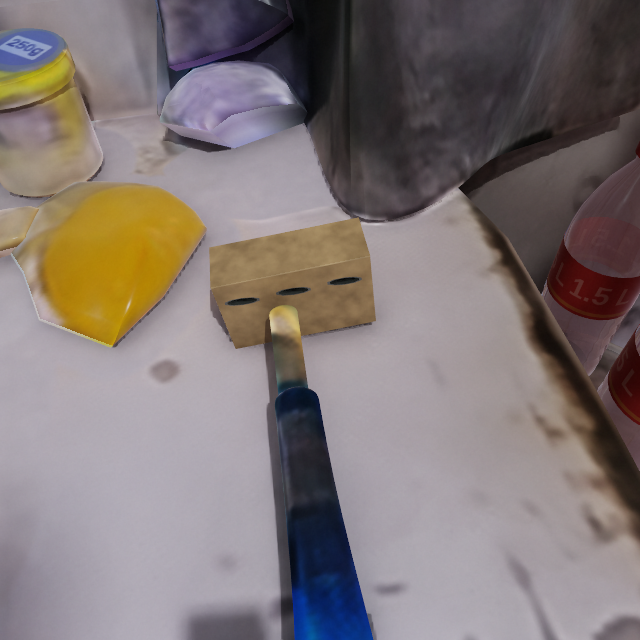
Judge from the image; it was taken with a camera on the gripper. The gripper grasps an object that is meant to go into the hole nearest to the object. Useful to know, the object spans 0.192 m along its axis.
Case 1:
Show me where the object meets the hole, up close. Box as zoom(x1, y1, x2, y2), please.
zoom(210, 250, 340, 380)
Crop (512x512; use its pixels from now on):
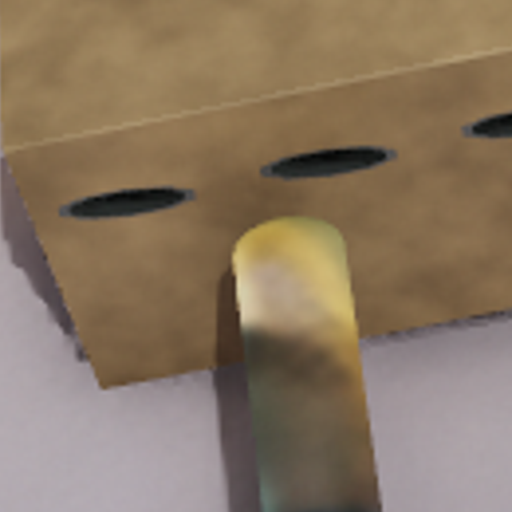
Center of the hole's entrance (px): [328, 162]
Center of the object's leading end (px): [284, 218]
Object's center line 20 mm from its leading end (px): [302, 350]
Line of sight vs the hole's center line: 46°
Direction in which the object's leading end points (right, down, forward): [-0.14, -0.76, 0.64]
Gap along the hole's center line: 6 mm
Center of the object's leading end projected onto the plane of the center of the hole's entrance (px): [279, 181]
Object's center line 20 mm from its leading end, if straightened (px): [302, 348]
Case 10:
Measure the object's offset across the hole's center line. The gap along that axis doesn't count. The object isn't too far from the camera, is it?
Yes, it is.
